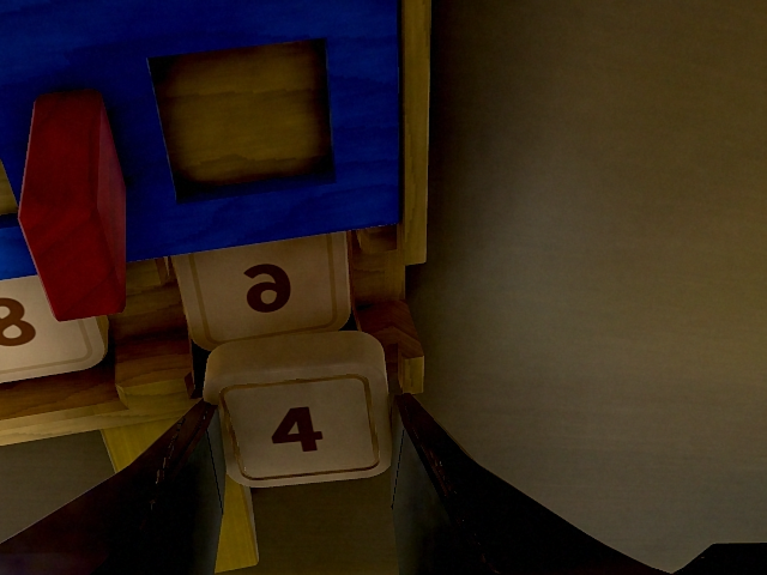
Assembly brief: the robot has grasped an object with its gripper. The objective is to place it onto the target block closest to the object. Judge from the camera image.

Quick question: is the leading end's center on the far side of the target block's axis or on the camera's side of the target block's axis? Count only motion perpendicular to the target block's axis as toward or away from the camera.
Far side
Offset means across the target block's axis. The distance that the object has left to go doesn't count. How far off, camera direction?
11.5 mm too far from the camera.
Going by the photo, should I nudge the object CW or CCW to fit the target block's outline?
Nudge it 3° CW.
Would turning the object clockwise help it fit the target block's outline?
Yes.
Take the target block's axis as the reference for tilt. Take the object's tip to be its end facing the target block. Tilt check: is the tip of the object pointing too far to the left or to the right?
right
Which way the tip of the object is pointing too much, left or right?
It points too much to the right.
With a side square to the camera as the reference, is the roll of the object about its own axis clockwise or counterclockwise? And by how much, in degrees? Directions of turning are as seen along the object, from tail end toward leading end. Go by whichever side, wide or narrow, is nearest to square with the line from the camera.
9 degrees counterclockwise
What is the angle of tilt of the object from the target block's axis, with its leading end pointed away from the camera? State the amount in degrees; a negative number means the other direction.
+2
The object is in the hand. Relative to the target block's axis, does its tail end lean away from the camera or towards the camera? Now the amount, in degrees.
2 degrees towards
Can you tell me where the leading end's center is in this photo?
(303, 395)
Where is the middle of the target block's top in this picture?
(266, 287)
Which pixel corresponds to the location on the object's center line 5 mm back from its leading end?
(302, 418)
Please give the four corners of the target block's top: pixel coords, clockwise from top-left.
(165, 234), (346, 208), (353, 333), (194, 359)
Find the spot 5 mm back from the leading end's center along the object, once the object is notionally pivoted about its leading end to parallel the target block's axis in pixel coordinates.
(307, 418)
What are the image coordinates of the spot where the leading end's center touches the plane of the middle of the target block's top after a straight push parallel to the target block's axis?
(291, 333)
